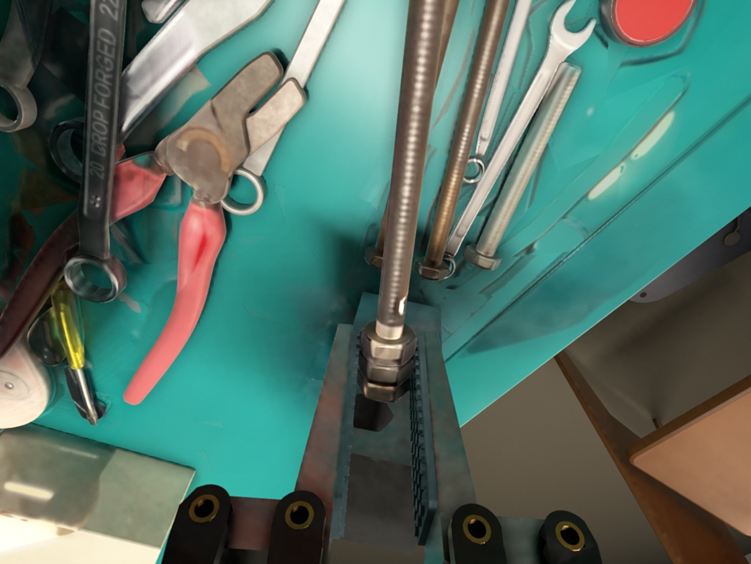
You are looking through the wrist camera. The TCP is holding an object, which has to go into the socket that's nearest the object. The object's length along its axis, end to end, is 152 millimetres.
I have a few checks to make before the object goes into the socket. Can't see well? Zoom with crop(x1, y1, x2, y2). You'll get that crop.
crop(160, 130, 570, 540)
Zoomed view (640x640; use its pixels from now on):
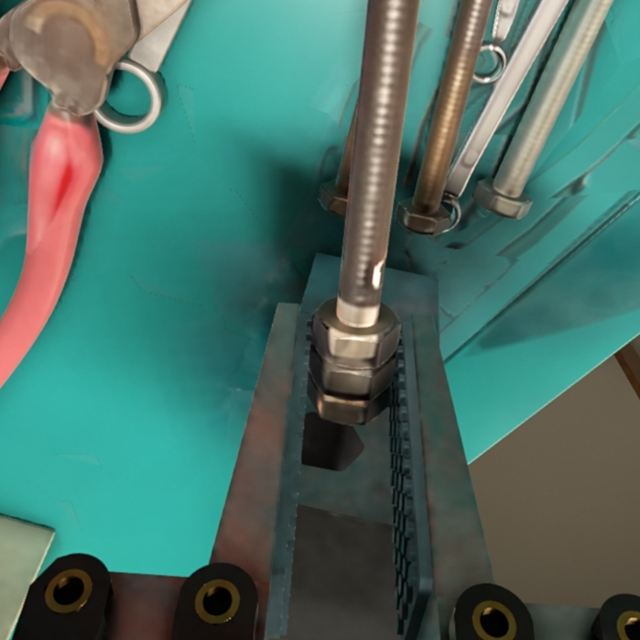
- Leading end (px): (347, 400)
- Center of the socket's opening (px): (325, 440)
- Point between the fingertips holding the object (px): (350, 357)
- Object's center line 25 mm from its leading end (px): (358, 306)
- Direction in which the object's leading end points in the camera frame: [-0.09, 0.89, 0.44]
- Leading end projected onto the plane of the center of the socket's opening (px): (329, 474)
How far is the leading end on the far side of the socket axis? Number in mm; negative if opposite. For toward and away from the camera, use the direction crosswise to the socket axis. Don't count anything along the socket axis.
-10.3
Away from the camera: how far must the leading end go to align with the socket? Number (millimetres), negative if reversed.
10.3
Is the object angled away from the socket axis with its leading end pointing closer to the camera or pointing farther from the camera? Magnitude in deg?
3° closer
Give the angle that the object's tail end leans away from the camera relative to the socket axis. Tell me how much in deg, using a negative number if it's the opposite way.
3
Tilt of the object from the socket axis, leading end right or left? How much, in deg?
6° right
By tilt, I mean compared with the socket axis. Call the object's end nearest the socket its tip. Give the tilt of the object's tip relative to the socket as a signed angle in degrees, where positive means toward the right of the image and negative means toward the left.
+6°
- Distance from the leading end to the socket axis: 10.7 mm
